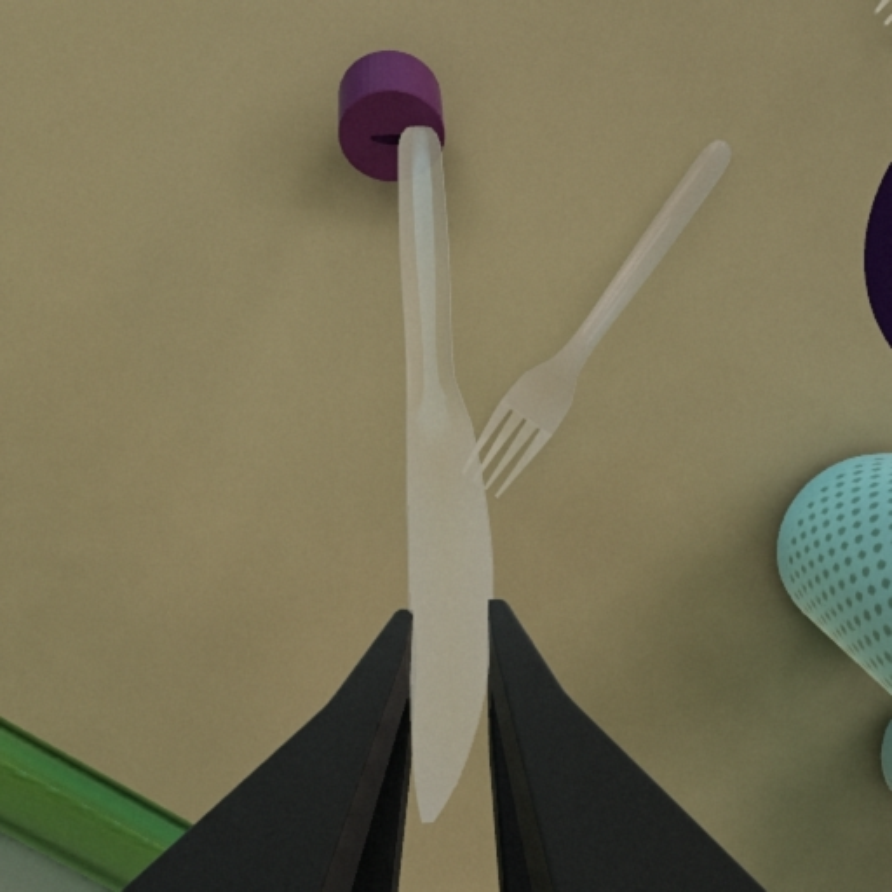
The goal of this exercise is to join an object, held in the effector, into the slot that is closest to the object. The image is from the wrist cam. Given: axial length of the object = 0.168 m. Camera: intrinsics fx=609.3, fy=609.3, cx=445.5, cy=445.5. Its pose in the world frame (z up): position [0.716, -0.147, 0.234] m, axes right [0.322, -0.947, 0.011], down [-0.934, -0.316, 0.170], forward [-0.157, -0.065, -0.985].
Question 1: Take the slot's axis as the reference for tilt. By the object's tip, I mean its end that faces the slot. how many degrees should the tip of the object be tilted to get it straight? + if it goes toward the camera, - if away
+4°
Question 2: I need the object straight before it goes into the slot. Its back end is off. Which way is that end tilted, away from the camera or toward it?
Toward the camera.
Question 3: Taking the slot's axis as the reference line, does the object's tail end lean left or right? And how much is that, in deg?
1 degree left
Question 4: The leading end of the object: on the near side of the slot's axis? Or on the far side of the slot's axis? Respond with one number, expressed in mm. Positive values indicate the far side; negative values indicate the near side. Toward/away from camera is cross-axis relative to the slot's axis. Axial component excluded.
-6.2
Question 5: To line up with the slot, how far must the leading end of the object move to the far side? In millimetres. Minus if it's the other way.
6.2
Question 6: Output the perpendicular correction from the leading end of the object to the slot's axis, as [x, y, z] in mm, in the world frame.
[-6.1, 6.1, -4.9]
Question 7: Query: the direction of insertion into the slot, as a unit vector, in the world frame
[0.76, 0.33, -0.55]
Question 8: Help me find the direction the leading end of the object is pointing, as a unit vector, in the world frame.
[0.73, 0.30, -0.62]
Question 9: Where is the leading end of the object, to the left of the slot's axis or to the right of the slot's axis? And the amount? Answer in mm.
7.8 mm right
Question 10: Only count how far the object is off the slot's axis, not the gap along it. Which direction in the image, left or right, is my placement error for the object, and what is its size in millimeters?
Right, 7.8 mm
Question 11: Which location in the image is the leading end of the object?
(418, 126)
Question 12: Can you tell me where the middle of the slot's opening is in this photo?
(392, 139)
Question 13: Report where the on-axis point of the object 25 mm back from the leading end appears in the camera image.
(422, 186)
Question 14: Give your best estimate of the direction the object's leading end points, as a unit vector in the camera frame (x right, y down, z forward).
[-0.06, -0.88, 0.47]
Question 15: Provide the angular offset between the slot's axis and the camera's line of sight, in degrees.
39
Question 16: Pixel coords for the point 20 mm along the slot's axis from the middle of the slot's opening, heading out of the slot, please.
(394, 190)
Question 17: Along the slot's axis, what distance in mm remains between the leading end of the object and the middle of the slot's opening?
2.9 mm
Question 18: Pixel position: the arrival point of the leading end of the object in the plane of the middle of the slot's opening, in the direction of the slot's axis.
(417, 119)
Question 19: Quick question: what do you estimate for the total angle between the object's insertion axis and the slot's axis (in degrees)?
4
